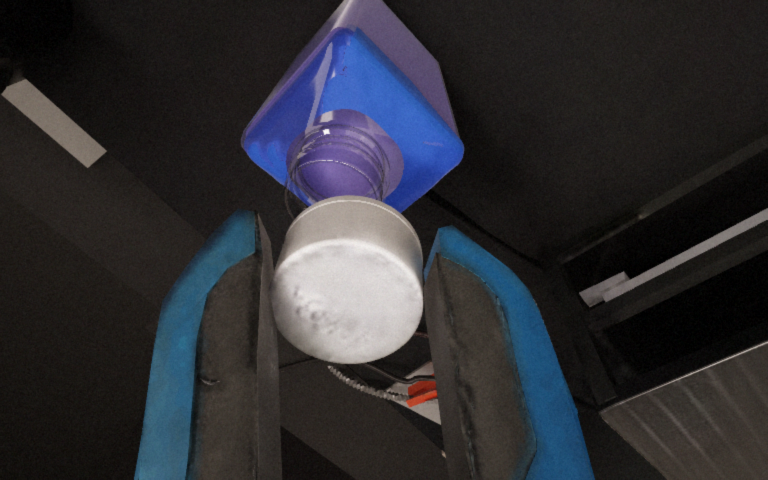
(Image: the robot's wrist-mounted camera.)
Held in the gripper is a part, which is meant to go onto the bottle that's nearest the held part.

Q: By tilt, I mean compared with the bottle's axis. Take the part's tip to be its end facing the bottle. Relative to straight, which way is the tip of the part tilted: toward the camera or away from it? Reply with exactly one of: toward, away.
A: away

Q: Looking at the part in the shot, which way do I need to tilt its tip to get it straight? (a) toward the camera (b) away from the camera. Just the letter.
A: a

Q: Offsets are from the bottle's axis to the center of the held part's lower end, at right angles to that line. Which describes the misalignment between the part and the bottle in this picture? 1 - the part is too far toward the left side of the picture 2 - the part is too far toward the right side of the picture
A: 2
